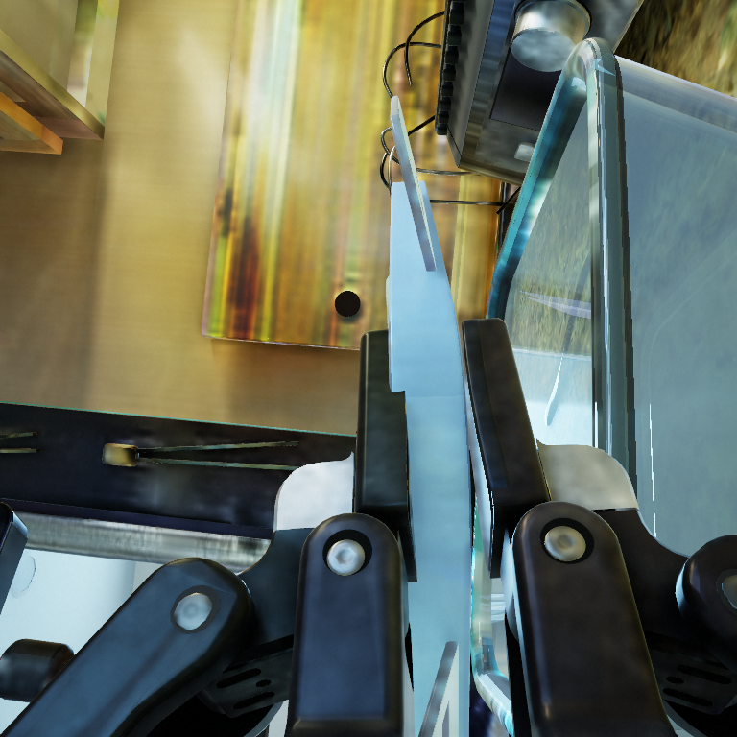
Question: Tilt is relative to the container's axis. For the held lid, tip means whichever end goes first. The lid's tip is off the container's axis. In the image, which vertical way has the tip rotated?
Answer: Up
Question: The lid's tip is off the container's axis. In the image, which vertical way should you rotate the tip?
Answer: Down
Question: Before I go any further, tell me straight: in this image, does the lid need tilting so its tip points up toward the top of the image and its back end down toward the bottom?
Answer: No
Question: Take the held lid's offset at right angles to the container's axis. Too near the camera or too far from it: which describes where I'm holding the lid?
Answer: Too far from it.
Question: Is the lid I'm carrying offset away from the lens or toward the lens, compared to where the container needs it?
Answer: It's offset away from the lens.
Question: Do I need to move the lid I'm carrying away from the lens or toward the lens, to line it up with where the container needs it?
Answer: I need to move it toward the lens.
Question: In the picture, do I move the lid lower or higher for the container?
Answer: Move it higher in the picture.
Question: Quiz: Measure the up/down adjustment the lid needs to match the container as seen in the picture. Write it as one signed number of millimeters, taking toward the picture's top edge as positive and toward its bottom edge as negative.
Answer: +22.6 mm
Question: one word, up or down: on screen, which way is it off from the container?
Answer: down
